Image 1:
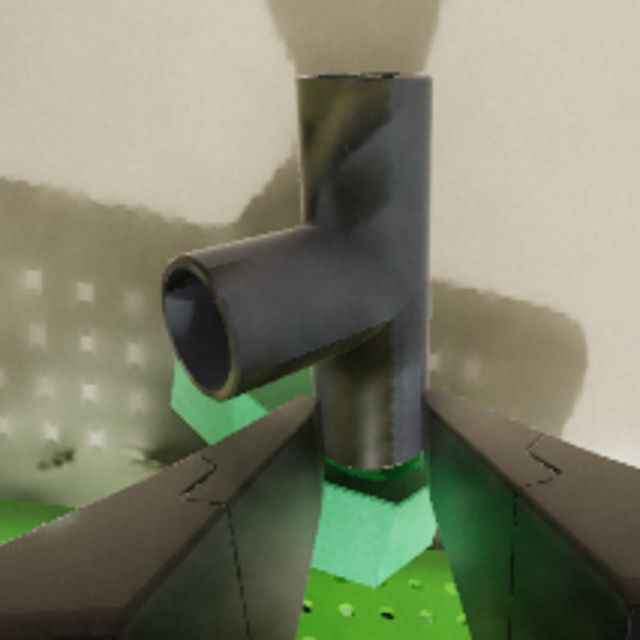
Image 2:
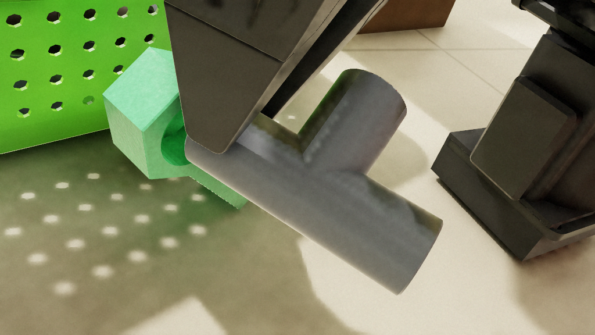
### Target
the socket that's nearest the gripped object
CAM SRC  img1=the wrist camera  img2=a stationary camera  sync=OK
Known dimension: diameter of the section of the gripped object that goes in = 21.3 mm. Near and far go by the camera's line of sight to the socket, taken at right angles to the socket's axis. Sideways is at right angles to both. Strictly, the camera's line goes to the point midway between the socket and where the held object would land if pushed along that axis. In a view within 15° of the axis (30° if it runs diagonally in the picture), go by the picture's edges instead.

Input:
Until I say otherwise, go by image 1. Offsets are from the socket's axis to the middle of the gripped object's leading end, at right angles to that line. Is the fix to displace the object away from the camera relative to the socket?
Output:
Yes
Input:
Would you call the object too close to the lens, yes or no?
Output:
Yes
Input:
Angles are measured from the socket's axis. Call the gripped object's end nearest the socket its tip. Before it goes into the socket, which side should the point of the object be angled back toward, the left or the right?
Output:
It should be angled back toward the left.
